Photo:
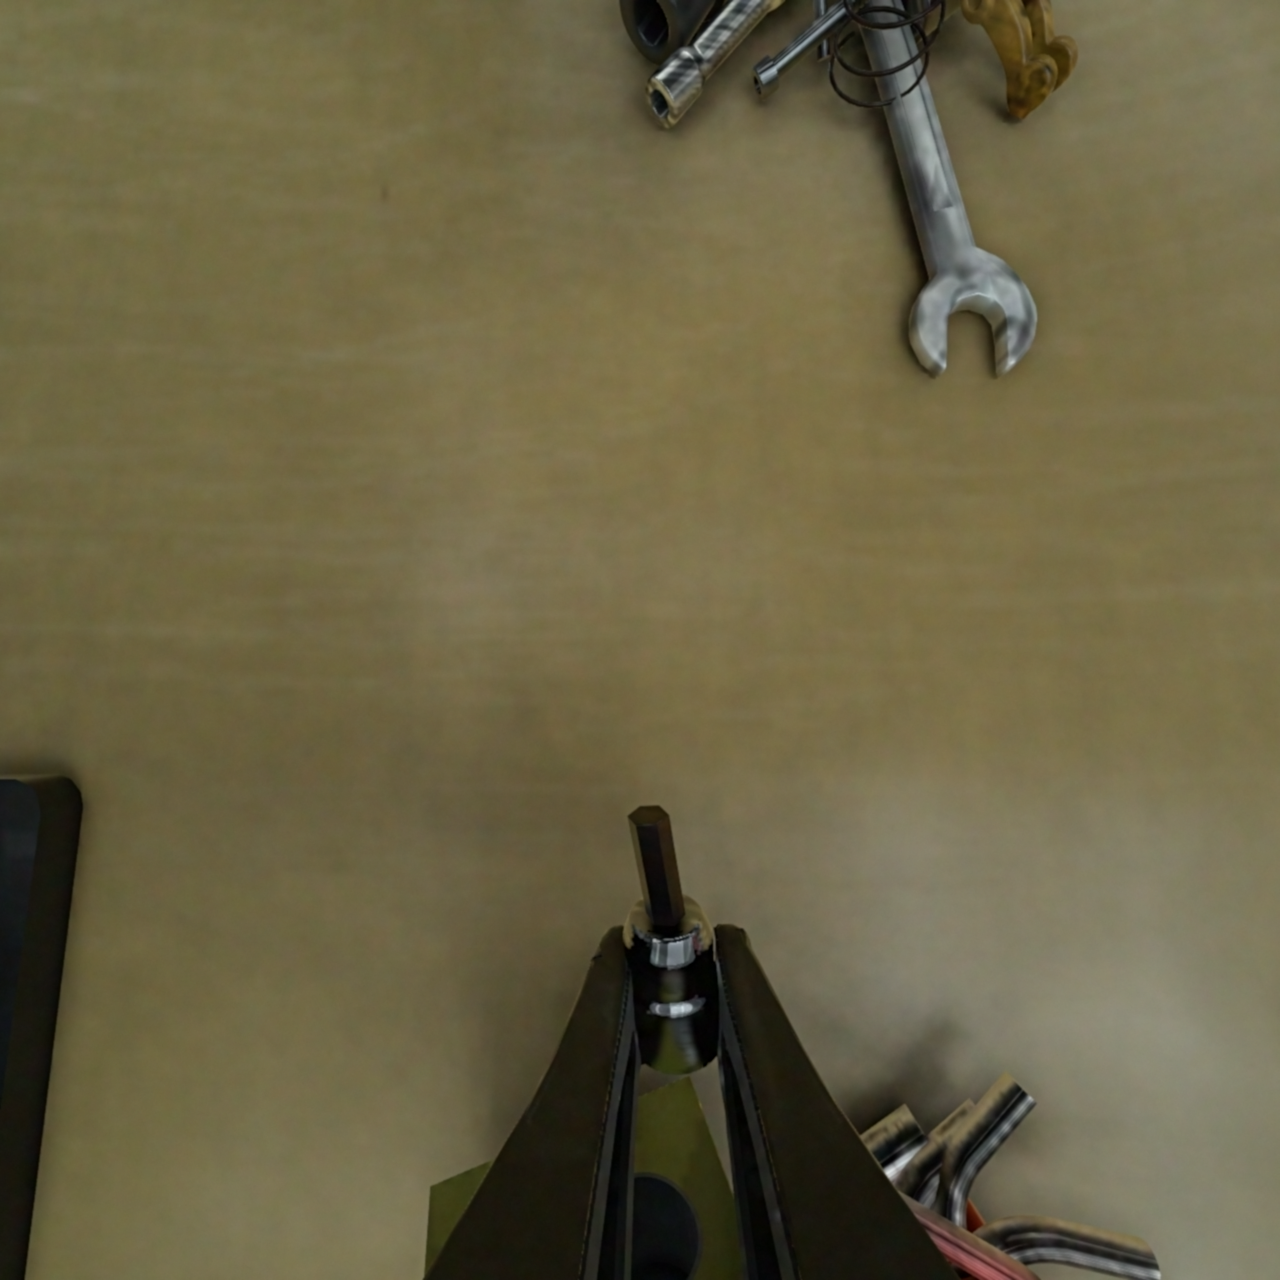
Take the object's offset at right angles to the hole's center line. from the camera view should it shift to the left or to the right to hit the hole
to the left
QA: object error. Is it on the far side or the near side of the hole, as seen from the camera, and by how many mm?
Far side, 10 mm
